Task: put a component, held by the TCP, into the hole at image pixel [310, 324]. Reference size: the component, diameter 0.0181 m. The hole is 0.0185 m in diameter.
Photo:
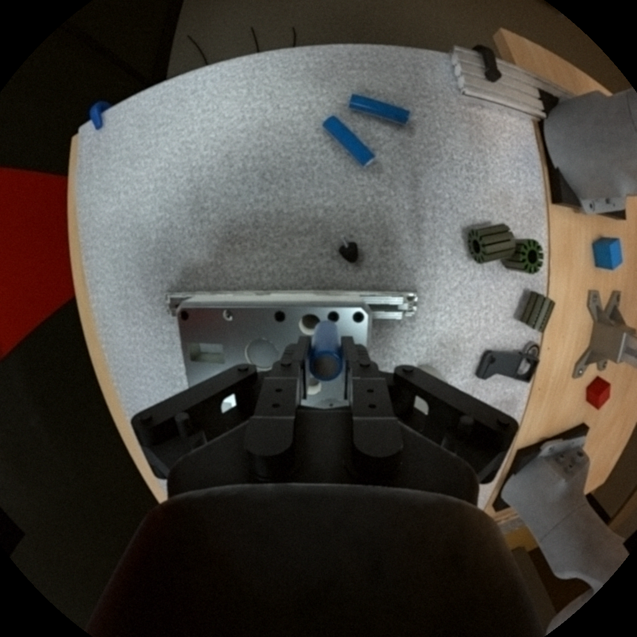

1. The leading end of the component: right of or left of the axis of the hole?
right
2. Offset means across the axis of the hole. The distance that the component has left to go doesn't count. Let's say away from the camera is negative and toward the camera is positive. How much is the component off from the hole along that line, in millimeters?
+4.1 mm
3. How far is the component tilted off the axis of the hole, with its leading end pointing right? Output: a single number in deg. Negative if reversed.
0
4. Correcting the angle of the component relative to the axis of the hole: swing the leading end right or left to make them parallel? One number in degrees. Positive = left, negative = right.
0
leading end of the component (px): (326, 331)
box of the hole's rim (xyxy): [299, 314, 320, 335]
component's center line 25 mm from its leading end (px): (326, 342)
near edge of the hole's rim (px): (311, 314)
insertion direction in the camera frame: [0.03, -0.26, 0.97]
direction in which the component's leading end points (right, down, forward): [0.04, -0.24, 0.97]
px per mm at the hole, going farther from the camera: 1.1
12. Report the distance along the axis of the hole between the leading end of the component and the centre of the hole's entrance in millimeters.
Hard to tell from this far: about 7 to 31 mm. A closer look would settle it.
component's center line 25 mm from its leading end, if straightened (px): (326, 343)
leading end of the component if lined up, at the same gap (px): (307, 334)
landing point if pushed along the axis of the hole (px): (326, 322)
